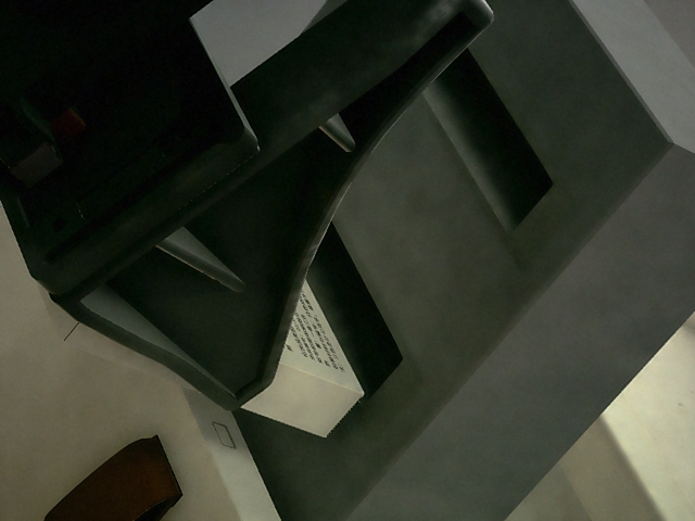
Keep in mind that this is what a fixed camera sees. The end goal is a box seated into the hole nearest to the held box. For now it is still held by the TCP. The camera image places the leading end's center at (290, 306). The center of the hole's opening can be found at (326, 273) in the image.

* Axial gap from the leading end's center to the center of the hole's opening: 4.1 mm
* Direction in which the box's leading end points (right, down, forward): [0.71, 0.30, 0.63]
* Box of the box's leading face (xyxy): [221, 184, 366, 439]
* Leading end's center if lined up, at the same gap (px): (313, 268)
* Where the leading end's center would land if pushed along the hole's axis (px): (303, 311)

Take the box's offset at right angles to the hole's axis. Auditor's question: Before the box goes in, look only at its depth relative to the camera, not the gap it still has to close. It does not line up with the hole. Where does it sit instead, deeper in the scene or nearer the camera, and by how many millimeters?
Deeper in the scene, 3.2 mm

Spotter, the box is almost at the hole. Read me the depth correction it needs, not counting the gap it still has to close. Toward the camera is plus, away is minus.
+3.2 mm

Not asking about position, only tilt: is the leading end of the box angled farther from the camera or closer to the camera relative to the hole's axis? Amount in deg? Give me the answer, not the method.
Farther, 1°
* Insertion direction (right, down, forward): [0.73, 0.29, 0.62]

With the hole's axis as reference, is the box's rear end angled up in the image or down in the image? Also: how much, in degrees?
Up, 1°
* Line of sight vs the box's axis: 52°

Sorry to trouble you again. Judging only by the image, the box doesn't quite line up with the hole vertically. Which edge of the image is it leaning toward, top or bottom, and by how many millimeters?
Bottom, 10.5 mm
